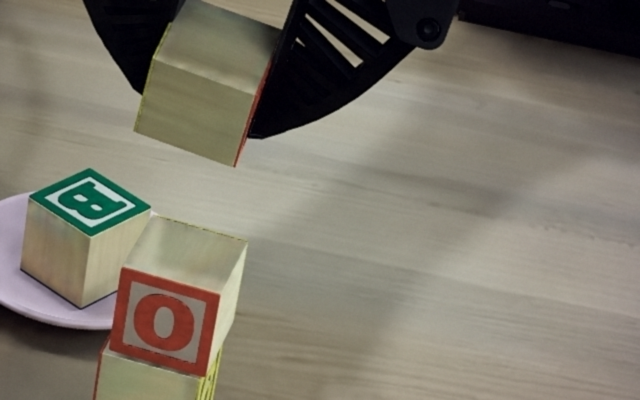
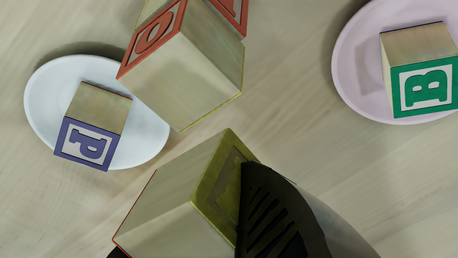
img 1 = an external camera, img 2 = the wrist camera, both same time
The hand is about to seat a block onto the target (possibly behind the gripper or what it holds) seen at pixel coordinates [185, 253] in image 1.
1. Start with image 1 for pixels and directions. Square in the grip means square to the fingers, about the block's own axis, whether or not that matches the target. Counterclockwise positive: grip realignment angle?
-1.5°

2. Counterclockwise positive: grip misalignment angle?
+1.5°

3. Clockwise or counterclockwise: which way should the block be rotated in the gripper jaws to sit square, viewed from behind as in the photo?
Clockwise

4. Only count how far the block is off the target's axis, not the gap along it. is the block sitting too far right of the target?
no

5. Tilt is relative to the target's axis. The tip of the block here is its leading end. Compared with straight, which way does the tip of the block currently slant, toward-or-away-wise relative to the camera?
Away from the camera

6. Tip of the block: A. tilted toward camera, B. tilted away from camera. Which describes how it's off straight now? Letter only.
B

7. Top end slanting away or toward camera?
toward

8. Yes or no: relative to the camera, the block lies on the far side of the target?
Yes

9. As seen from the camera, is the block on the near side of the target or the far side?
far

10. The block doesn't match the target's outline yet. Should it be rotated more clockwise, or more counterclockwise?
It should be rotated more clockwise.

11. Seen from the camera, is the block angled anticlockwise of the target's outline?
Yes

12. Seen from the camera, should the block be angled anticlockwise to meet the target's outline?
No

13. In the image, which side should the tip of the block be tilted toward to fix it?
Right
